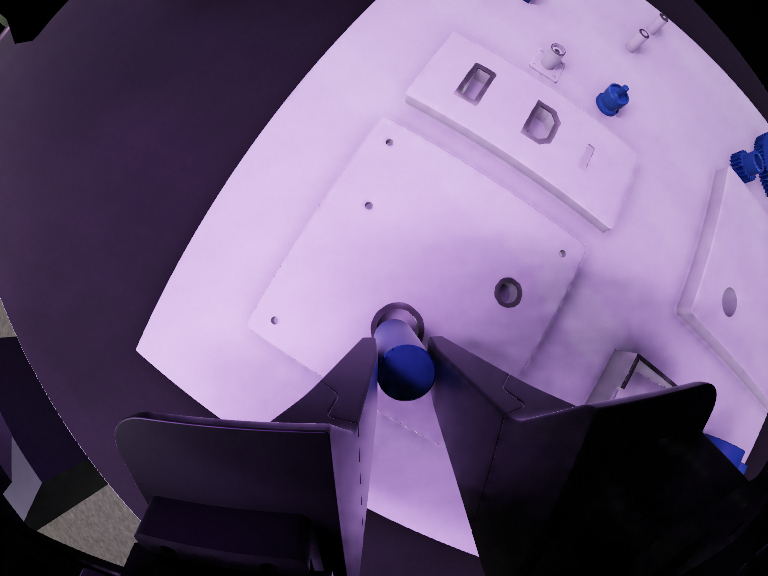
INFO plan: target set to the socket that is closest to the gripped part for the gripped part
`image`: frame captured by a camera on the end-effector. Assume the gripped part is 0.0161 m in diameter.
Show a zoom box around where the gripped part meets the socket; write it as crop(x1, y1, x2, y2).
crop(350, 270, 450, 370)
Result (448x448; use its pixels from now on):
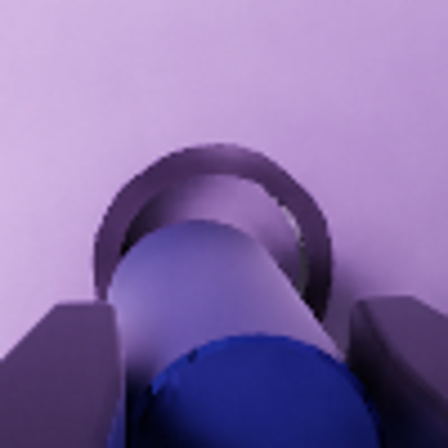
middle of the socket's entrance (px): [213, 269]
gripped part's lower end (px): [196, 308]
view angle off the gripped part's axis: 12°
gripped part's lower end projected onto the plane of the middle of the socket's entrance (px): [195, 305]
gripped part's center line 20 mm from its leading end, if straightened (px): [206, 334]
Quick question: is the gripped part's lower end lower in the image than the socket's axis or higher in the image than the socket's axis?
lower
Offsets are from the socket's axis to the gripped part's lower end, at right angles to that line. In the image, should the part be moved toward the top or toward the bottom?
Top
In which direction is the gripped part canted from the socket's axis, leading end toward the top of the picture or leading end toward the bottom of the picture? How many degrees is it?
5° up
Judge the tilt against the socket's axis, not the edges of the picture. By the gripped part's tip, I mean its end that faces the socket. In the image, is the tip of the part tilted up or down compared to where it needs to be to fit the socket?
up
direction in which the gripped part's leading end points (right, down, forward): [-0.05, -0.05, 1.00]
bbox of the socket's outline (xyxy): [118, 174, 307, 363]
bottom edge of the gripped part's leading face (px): [196, 396]
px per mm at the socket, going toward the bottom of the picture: 11.1
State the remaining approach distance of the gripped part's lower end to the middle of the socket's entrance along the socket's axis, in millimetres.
Can't tell exactly from nearly end-on: probably 0 to 15 mm. A look from the side would help.
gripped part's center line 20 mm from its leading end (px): [215, 357]
